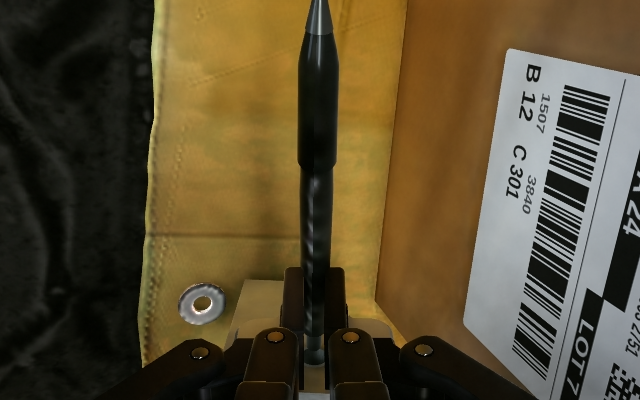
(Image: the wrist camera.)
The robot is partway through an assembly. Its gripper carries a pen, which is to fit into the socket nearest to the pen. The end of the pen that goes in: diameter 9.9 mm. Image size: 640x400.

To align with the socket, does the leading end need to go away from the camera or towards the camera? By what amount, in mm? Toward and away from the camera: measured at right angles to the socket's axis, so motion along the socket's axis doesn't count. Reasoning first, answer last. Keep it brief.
Leading end at (313, 344), socket at (314, 356)
Gap along the axis ≈ 2.5 mm
Pushed straight in, it lands at (313, 349)
Its miss has a component of 6.7 px away from the camera
Scale that way ≈ 1.6 px/mm
Offset = 6.7 / 1.6 = 4.2 mm
Final answer: 4.2 mm towards
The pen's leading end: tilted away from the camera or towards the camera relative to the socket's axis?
Away
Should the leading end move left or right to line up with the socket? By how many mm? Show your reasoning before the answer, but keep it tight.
Leading end at (313, 344), socket at (314, 356)
Gap along the axis ≈ 2.5 mm
Pushed straight in, it lands at (313, 349)
Its miss has a component of 0.6 px left
Scale that way ≈ 2.56 px/mm
Offset = 0.6 / 2.56 = 0.2 mm
Final answer: 0.2 mm right
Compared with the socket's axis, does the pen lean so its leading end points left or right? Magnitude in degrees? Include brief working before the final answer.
Leading end at (313, 344)
50 mm back along its center line: (315, 262)
If it were straight, that would be at (317, 228)
The difference has a component of 1.0 px left
At about 2.9 px/mm, that's 1.0 / 2.9 = 0.3 mm
Its tail end leans asin(0.3 / 50) = 0° that way
Final answer: 0°
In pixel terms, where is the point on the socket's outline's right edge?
(327, 356)
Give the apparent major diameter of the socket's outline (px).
28
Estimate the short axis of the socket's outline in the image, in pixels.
17
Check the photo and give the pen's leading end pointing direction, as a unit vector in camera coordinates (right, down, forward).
[-0.02, 0.72, 0.70]
